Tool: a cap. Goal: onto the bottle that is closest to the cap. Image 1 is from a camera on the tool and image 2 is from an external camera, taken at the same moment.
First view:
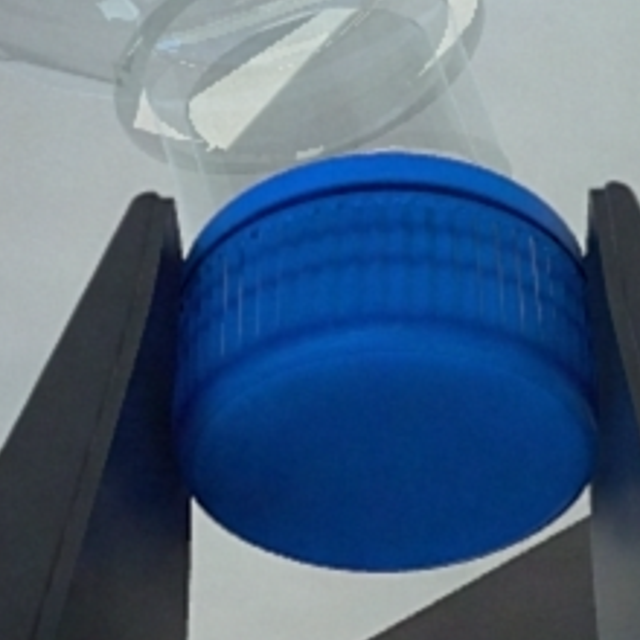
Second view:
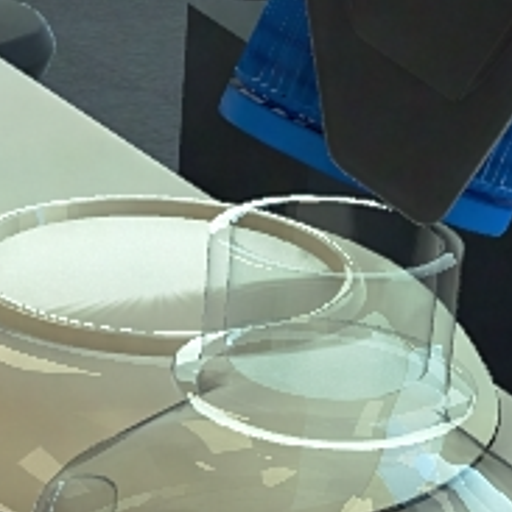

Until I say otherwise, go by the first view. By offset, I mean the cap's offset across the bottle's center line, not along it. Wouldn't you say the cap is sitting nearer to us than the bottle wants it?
Yes

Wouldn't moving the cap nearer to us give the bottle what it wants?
No

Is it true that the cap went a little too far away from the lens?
No

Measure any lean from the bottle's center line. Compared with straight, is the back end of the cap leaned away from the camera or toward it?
Toward the camera

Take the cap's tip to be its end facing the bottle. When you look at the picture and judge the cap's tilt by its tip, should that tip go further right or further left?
The tip should go further left.

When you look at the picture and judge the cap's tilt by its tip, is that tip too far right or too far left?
The tip is too far right.
